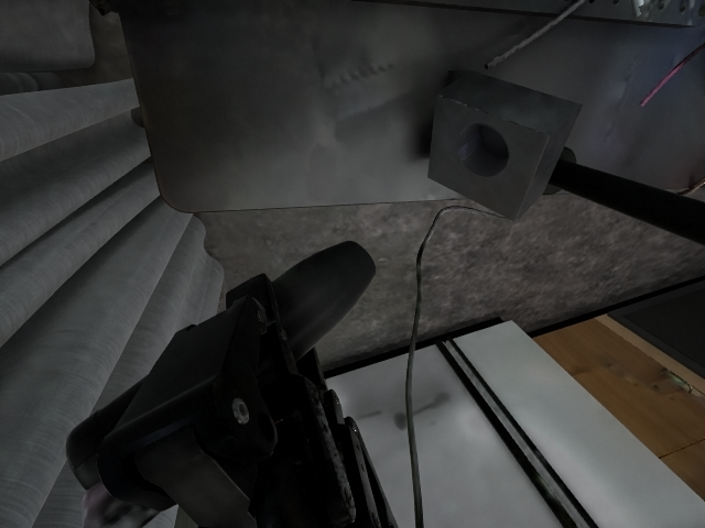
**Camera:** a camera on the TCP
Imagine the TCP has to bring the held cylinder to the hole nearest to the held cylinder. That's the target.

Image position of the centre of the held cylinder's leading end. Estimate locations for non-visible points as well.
(361, 257)
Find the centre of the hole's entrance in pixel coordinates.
(481, 151)
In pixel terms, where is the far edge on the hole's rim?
(464, 165)
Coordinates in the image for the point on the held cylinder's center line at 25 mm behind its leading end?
(328, 284)
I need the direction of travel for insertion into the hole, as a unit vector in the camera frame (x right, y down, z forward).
[0.70, -0.60, 0.38]
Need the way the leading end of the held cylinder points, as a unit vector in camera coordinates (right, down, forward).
[0.71, -0.59, 0.39]
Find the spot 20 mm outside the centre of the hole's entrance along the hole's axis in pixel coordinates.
(465, 164)
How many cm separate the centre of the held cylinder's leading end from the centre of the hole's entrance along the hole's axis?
13.5 cm
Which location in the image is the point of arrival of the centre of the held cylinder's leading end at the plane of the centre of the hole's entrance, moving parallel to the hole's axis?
(493, 145)
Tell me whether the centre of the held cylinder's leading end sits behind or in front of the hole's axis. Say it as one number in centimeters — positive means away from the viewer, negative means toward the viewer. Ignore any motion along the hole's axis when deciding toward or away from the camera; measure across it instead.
-1.1
